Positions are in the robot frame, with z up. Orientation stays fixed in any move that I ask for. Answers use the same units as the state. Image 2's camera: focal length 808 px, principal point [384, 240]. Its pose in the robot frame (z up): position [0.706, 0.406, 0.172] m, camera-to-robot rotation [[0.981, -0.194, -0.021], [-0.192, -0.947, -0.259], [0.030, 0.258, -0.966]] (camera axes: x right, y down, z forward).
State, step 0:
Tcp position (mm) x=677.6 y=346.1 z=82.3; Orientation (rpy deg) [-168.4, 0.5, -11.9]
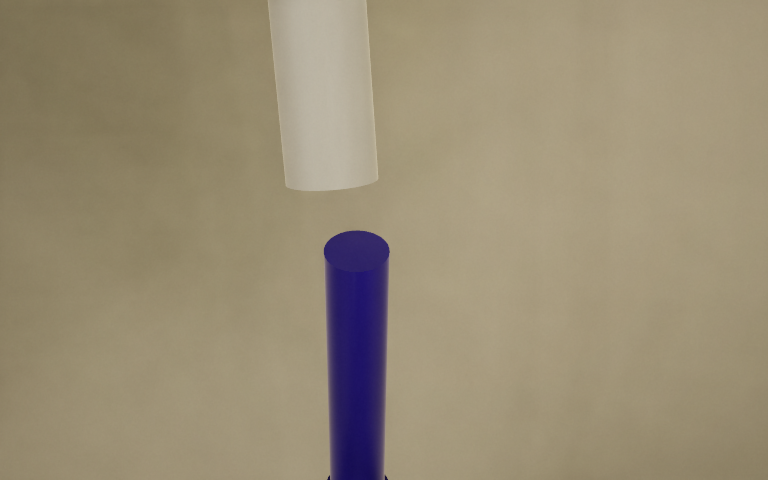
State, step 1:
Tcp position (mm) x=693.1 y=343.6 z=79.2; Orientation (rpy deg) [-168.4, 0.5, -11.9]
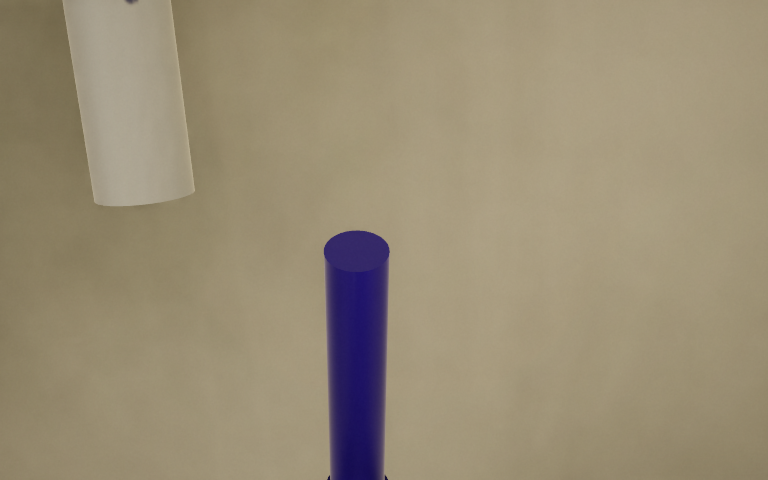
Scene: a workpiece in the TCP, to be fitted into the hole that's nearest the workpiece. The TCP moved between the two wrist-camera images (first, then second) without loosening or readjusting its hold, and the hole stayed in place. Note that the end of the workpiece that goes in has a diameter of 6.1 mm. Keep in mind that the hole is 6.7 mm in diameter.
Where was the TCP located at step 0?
x=677.6 y=346.1 z=82.3
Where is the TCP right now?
x=693.1 y=343.6 z=79.2
